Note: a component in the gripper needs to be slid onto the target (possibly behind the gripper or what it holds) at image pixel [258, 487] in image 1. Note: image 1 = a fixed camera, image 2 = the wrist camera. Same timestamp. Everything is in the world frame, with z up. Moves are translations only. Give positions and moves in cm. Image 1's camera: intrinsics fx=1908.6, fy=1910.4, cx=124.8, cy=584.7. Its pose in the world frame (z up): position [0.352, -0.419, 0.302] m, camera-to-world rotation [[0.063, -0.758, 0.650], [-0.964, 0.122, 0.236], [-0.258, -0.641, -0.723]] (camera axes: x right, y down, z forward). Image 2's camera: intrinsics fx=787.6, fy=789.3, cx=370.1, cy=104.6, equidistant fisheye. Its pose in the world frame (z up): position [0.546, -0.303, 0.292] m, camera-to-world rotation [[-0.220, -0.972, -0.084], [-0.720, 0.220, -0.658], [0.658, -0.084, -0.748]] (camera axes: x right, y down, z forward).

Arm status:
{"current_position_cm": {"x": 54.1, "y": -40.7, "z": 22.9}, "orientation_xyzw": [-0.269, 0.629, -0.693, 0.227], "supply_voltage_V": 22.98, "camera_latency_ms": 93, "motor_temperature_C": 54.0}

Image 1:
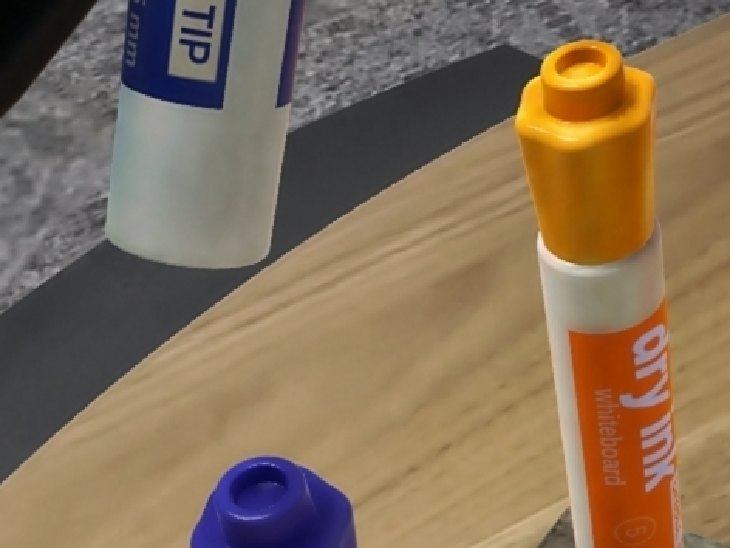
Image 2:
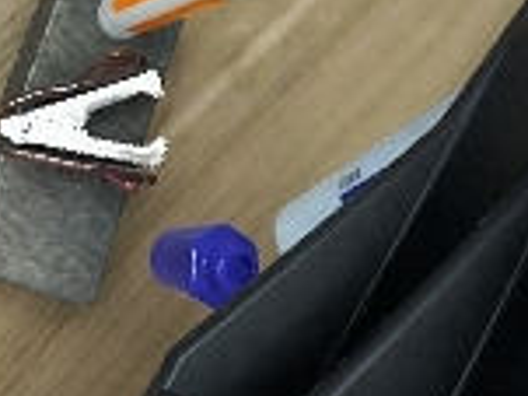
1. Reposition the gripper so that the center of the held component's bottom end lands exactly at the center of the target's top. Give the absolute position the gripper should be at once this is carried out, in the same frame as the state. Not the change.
{"x": 53.3, "y": -40.8, "z": 19.9}

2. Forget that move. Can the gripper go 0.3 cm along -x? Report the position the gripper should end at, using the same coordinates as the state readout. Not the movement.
{"x": 53.8, "y": -40.7, "z": 22.9}
